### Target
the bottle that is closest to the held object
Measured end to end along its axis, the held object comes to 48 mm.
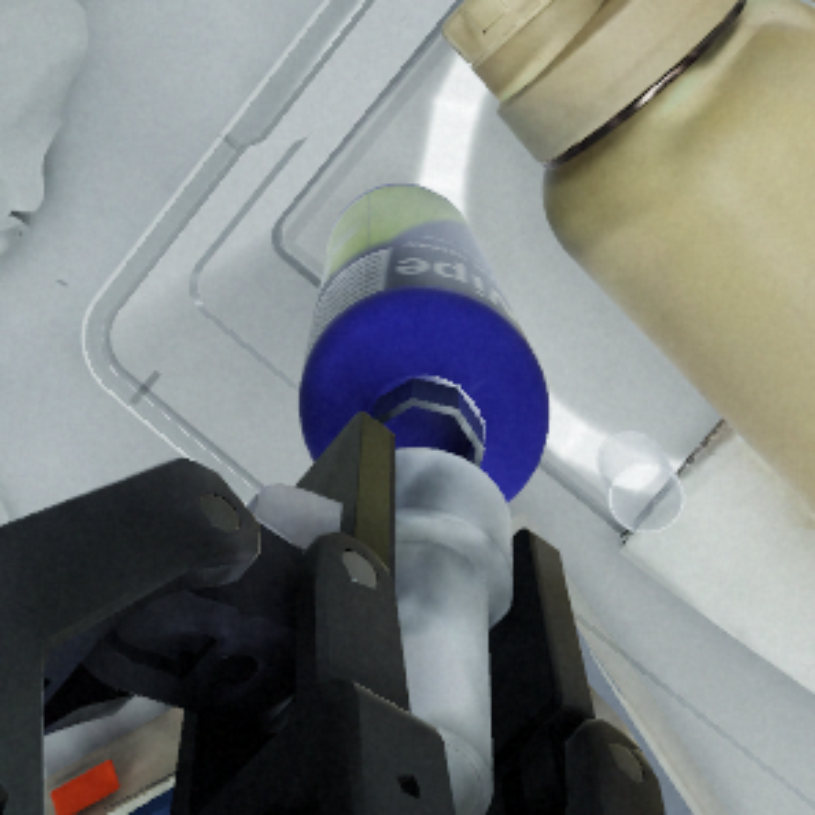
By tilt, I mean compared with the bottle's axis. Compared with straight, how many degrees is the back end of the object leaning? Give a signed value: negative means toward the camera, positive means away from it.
+12°
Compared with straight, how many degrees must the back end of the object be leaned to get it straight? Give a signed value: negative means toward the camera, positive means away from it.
-12°
